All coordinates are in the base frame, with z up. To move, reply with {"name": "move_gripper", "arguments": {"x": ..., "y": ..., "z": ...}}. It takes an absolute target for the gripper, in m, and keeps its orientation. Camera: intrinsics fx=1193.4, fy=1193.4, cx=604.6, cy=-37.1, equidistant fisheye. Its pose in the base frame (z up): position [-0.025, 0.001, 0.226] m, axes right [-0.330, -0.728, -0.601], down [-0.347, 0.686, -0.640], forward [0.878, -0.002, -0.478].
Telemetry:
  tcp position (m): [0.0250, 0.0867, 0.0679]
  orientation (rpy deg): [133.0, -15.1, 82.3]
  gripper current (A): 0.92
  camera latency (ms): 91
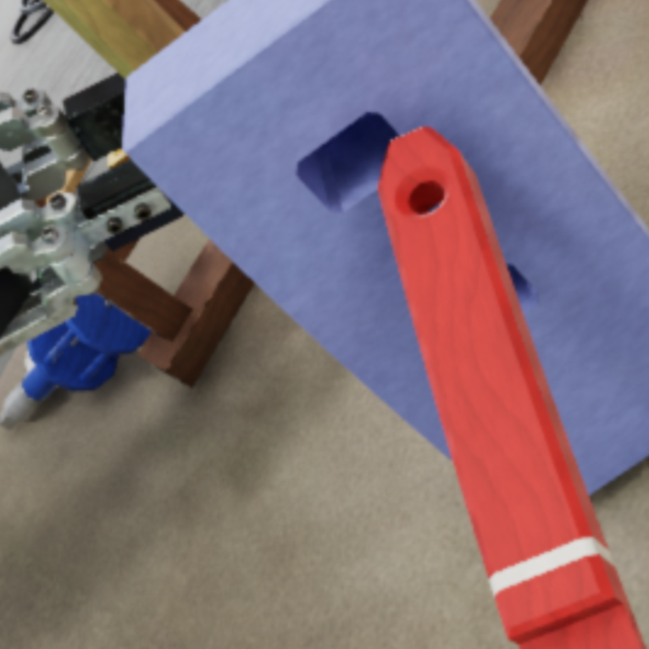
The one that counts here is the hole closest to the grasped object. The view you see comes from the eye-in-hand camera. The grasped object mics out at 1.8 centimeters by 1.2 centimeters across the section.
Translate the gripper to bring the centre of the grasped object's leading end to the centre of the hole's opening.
{"name": "move_gripper", "arguments": {"x": 0.0290, "y": 0.0992, "z": 0.0725}}
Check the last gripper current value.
0.92 A
